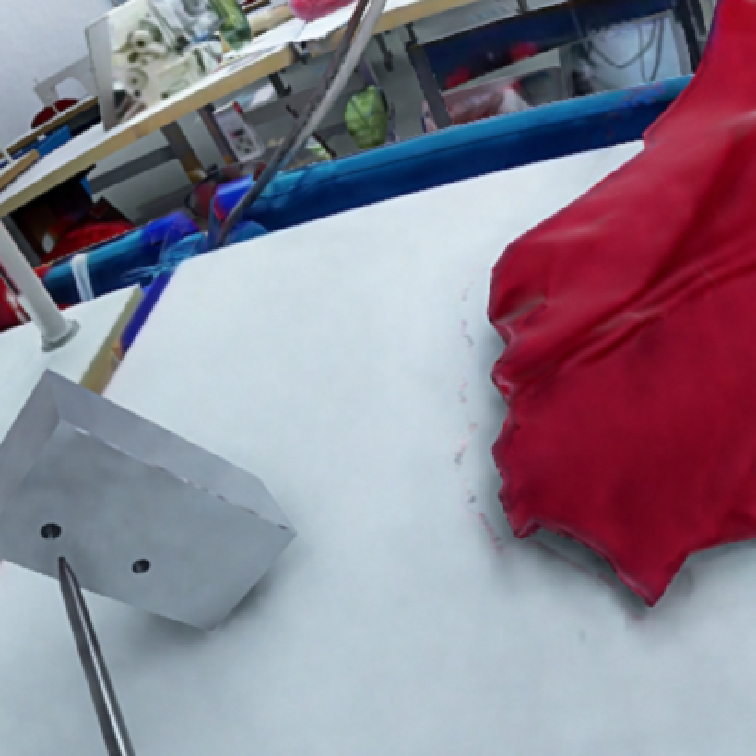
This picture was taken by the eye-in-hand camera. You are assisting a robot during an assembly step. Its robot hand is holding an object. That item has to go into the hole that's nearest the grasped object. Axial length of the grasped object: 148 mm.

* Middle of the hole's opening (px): (50, 531)
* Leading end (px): (61, 559)
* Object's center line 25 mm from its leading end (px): (80, 620)
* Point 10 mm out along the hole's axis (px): (55, 555)
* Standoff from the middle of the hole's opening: 2.2 mm
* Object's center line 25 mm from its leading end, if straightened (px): (74, 627)
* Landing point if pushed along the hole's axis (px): (60, 553)
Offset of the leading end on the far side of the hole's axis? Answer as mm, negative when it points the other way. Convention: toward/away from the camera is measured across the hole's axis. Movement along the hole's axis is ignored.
+8.1
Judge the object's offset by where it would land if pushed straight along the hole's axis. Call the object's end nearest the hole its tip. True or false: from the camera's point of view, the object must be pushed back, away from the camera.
False
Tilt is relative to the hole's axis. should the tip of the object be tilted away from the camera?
no
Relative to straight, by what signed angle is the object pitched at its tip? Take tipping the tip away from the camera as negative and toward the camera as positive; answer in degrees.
-4°
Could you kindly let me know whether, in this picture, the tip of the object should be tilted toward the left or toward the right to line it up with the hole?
The tip should be tilted toward the right.
